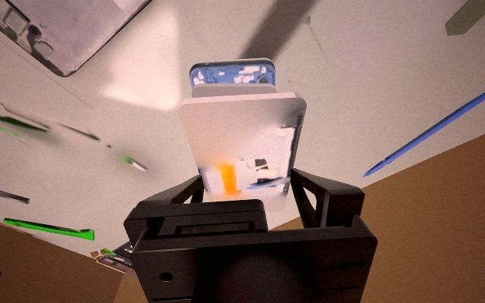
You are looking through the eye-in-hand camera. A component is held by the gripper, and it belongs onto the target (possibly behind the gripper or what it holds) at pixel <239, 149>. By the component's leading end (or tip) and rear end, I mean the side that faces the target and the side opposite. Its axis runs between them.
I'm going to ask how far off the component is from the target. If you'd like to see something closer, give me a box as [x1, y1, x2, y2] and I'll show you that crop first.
[90, 0, 370, 280]
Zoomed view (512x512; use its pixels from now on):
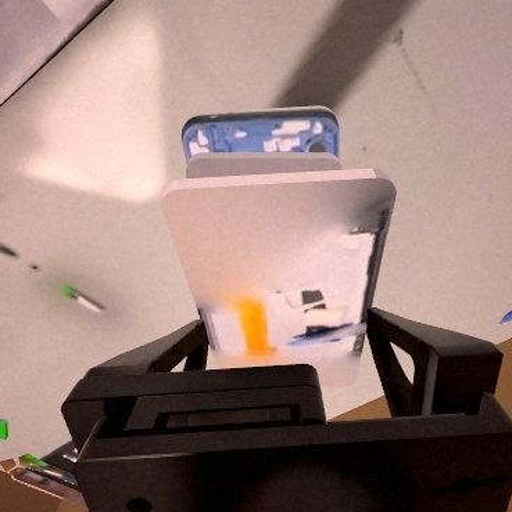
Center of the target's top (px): (273, 273)
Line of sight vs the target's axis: 40 degrees
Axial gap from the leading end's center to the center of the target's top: 41.7 mm
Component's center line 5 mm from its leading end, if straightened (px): (285, 316)
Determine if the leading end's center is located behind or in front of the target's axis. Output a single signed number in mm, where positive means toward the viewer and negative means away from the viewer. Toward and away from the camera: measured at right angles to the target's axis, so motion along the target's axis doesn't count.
12.6
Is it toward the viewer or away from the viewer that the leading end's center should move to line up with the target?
Away
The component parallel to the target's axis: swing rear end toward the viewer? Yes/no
Yes
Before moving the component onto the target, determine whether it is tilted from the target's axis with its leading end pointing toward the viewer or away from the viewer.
Toward
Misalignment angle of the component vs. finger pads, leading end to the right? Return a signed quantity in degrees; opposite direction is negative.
0
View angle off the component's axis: 53 degrees
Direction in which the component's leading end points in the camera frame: [-0.05, -0.74, 0.67]
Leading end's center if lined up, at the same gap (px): (275, 326)
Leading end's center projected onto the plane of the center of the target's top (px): (281, 256)
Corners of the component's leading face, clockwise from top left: (158, 180), (396, 163), (353, 377), (225, 385)
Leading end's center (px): (285, 308)
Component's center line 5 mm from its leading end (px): (285, 317)
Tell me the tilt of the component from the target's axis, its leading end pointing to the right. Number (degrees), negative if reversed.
-1
